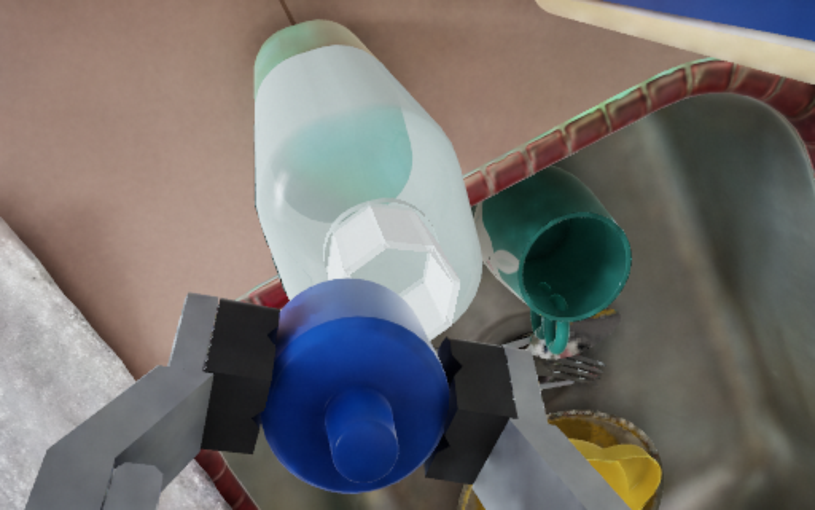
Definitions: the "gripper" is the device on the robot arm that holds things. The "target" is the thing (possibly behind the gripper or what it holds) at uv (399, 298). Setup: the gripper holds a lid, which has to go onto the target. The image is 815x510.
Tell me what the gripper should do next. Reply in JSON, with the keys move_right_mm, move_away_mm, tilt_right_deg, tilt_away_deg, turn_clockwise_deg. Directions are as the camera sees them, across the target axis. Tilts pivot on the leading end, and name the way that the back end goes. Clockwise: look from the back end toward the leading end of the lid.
{"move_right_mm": 12.2, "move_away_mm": -4.8, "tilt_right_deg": 0, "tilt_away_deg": 9, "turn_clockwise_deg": 0}
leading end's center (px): (346, 354)
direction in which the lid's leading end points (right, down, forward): [-0.14, -0.23, 0.96]
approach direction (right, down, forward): [-0.18, -0.37, 0.91]
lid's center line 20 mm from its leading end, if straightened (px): (359, 416)
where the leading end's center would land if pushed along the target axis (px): (343, 340)
